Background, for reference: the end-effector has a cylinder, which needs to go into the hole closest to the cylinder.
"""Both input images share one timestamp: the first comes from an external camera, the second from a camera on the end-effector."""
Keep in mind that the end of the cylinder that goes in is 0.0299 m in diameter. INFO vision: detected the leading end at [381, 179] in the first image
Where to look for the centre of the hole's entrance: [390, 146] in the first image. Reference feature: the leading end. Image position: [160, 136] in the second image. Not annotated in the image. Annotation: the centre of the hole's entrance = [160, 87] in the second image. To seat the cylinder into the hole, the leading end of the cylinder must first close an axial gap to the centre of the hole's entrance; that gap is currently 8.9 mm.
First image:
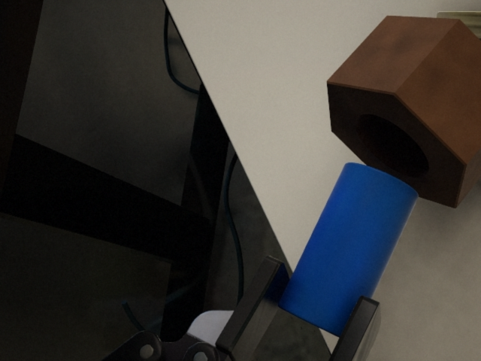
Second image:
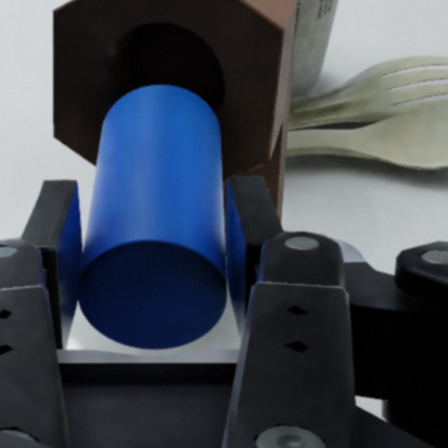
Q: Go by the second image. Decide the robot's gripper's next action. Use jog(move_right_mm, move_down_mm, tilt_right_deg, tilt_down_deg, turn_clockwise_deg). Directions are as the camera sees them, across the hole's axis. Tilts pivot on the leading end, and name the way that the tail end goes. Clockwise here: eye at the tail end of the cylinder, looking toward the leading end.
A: jog(-2.2, -10.1, -11, -14, 0)
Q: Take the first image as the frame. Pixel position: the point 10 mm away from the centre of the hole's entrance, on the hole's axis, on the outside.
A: [374, 165]
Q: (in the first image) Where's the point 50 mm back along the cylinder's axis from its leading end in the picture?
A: [325, 301]
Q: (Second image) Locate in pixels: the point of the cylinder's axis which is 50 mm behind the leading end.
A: [154, 268]
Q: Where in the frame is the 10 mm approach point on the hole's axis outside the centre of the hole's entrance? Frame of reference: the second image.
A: [152, 97]
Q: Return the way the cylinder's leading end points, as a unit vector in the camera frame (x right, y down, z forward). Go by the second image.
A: [0.07, -0.64, 0.76]
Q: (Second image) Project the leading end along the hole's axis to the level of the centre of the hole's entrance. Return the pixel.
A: [168, 126]
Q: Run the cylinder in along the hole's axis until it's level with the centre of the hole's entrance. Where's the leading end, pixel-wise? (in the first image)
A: [395, 163]
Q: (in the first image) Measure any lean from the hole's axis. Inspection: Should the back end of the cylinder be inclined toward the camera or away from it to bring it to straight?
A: The back end should be inclined 10° toward the camera.
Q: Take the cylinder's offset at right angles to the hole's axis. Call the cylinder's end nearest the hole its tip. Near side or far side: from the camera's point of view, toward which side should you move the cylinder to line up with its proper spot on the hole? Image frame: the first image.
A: Near side
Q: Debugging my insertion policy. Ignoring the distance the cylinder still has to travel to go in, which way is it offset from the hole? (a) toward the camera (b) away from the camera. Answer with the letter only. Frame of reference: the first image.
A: b
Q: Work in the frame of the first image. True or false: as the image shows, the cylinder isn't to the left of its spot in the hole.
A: True
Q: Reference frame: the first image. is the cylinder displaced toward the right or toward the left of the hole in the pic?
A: toward the right
